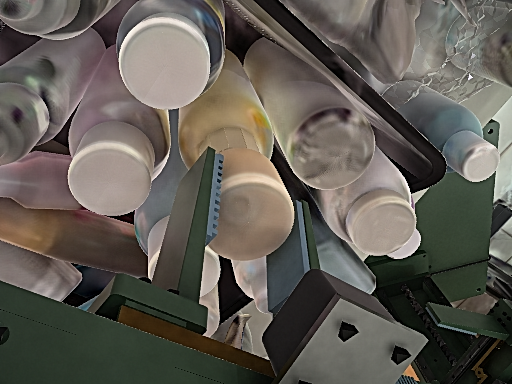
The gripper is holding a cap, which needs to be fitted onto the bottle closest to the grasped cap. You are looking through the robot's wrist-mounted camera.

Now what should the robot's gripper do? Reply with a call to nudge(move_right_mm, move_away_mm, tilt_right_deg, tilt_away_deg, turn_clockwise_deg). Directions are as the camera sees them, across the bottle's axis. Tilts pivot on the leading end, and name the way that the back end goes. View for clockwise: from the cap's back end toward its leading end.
nudge(-0.1, 3.3, -3, 2, 0)

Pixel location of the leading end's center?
[237, 188]

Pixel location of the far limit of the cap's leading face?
[245, 224]

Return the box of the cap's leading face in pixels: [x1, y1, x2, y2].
[194, 147, 279, 225]

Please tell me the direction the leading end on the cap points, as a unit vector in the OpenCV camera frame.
[-0.18, -0.43, 0.88]

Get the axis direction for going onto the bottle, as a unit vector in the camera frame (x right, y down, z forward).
[-0.14, -0.47, 0.87]

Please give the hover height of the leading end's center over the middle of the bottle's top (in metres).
0.016 m

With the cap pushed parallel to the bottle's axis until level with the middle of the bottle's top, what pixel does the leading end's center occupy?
[233, 172]
